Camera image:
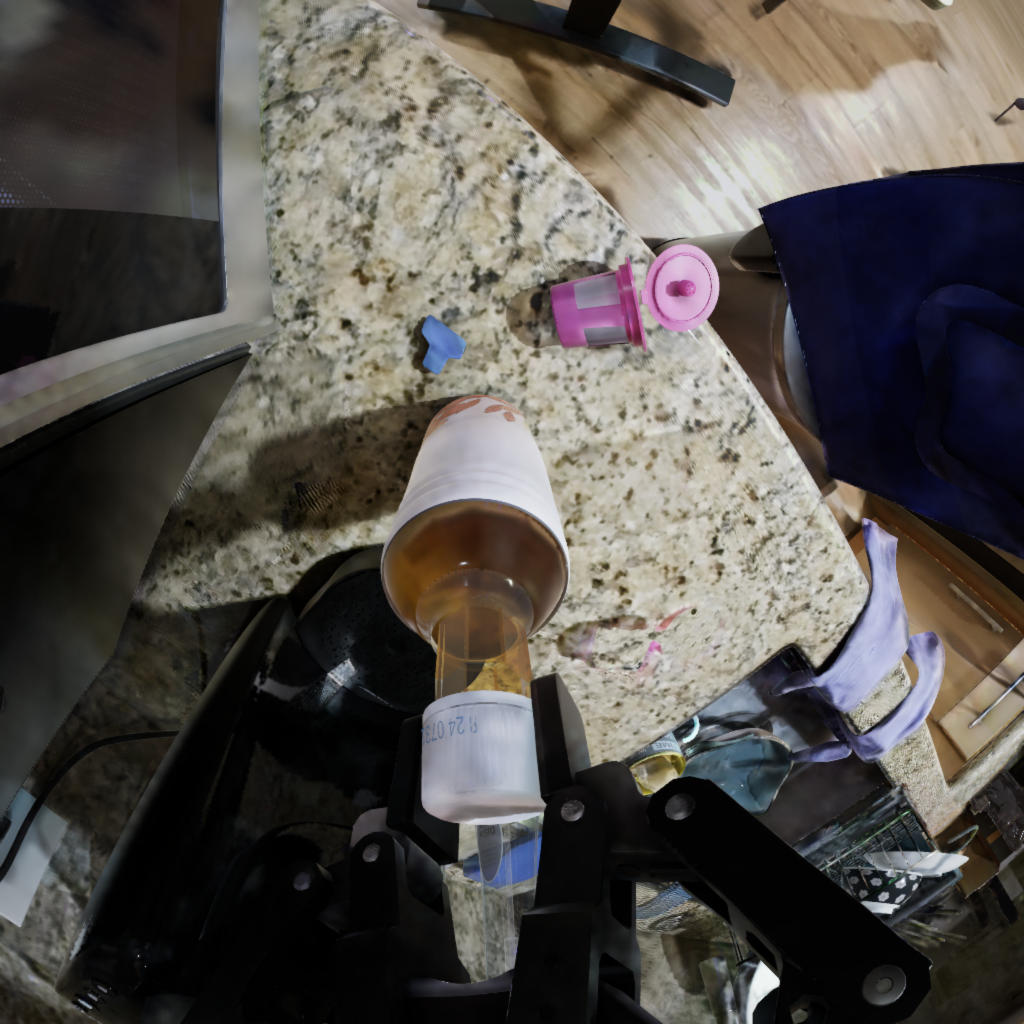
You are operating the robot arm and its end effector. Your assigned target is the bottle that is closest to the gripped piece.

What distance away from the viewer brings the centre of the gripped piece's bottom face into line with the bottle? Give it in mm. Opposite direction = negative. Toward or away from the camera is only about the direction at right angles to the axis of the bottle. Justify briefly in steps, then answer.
Leading end at (483, 718), bottle at (483, 693)
Gap along the axis ≈ 4.1 mm
Pushed straight on, it lands at (483, 707)
Its miss has a component of 13.1 px away from the viewer
Scale that way ≈ 2.67 px/mm
Offset = 13.1 / 2.67 = 4.9 mm
So: -4.9
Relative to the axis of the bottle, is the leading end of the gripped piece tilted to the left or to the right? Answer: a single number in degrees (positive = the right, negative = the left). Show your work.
Leading end at (483, 718)
20 mm back along its center line: (487, 792)
If it were straight, that would be at (485, 782)
The difference has a component of 1.7 px to the right
At about 4.4 px/mm, that's 1.7 / 4.4 = 0.4 mm
Its back end leans asin(0.4 / 20) = 1° that way, so its leading end points to the left
So: -1
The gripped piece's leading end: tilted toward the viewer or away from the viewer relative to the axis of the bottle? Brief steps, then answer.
If it were straight, the gripped piece would be seen about 48° from end-on
It's seen about 64° from end-on
Its back end leans 64 - 48 = 16° away from the viewer, so its leading end points toward the viewer
So: Toward
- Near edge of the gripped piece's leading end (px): (483, 689)
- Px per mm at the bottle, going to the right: 4.0
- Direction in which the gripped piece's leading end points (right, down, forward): [-0.07, -0.65, 0.75]
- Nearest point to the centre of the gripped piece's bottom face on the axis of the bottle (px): (483, 705)
